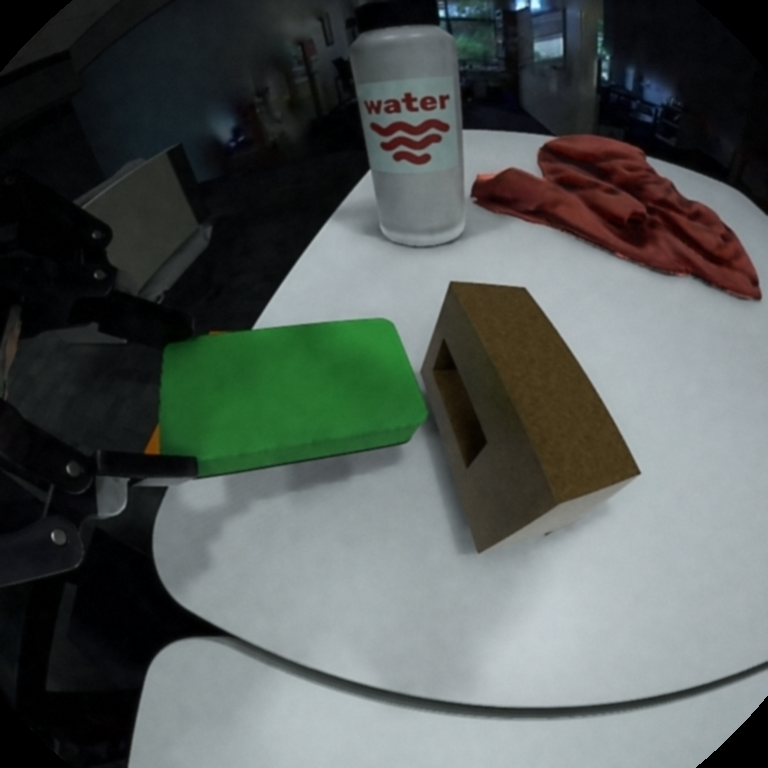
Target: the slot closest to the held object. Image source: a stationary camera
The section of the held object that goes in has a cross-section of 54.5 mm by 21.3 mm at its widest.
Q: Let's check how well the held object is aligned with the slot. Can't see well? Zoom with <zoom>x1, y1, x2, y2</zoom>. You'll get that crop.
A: <zoom>180, 160, 640, 620</zoom>
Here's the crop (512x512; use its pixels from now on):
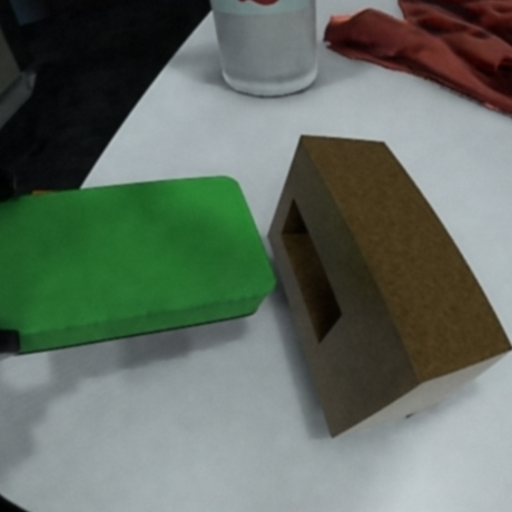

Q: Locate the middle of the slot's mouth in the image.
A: (306,267)

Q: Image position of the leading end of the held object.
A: (249,242)

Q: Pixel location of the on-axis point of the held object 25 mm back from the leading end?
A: (189,250)

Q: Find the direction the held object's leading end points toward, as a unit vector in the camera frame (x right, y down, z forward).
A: [0.93, -0.13, 0.33]

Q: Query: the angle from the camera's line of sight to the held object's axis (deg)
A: 66.9

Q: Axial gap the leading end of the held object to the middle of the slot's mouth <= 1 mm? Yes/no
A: no

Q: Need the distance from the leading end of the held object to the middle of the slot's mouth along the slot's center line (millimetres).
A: 19

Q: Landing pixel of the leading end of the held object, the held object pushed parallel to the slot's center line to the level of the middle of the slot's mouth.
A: (291,240)

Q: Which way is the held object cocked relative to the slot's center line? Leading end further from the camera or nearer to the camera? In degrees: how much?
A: 5.9° further

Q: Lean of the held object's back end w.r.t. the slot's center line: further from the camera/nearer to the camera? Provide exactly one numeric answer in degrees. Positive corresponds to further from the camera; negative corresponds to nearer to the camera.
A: -5.9

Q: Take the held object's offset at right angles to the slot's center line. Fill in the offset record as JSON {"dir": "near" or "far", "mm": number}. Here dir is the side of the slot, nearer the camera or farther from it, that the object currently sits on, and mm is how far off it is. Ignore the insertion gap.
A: {"dir": "far", "mm": 13}

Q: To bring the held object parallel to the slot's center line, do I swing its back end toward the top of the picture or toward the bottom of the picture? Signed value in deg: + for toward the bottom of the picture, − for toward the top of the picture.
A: -4.5

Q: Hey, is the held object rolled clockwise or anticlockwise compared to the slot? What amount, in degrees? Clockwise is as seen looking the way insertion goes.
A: 8.3° clockwise

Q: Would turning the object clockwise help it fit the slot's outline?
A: No.
